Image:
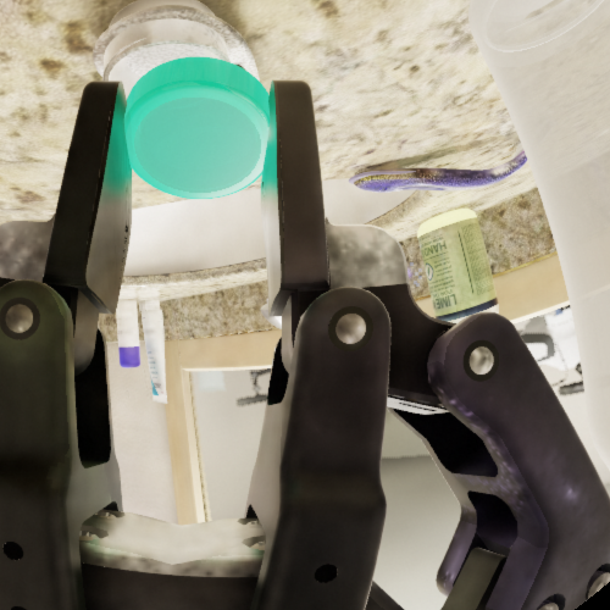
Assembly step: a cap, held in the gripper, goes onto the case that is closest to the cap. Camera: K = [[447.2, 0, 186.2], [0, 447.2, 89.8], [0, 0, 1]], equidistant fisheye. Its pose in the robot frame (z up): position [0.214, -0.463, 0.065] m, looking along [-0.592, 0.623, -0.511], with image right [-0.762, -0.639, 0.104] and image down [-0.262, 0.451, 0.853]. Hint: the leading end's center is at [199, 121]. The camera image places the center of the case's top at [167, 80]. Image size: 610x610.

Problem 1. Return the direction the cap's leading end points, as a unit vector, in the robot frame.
[-0.39, 0.22, -0.89]

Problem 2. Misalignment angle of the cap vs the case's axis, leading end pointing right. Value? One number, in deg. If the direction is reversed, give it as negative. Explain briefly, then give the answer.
Leading end at [199, 121]
10 mm back along its center line: [197, 154]
If it were straight, that would be at [205, 166]
The difference has a component of 7.0 px left
At about 5.2 px/mm, that's 7.0 / 5.2 = 1.3 mm
Its rear end leans asin(1.3 / 10) = 7° that way, so its leading end points right
=> 7

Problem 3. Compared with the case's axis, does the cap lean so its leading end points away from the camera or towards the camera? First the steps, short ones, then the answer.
If it were straight, the cap would be seen about 63° from end-on
It's seen about 38° from end-on
Its rear end leans 63 - 38 = 25° towards the camera, so its leading end points away from the camera
=> Away

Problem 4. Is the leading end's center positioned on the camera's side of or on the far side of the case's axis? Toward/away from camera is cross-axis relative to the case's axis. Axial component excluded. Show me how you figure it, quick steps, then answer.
Leading end at [199, 121], case at [167, 80]
Gap along the axis ≈ 10.2 mm
Pushed straight on, it lands at [193, 79]
Its miss has a component of 2.7 px away from the camera
Scale that way ≈ 2.46 px/mm
Offset = 2.7 / 2.46 = 1.1 mm
=> Far side

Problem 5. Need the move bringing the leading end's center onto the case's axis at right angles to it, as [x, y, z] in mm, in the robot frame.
[4.8, 3.0, 0.0]

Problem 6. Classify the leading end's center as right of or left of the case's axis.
Right

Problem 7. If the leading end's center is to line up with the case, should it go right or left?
Left

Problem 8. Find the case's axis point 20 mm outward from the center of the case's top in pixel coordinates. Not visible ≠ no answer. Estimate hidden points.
[176, 166]

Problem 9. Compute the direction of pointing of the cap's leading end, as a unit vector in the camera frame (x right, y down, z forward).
[0.06, -0.56, 0.83]

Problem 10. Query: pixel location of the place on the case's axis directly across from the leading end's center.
[172, 122]
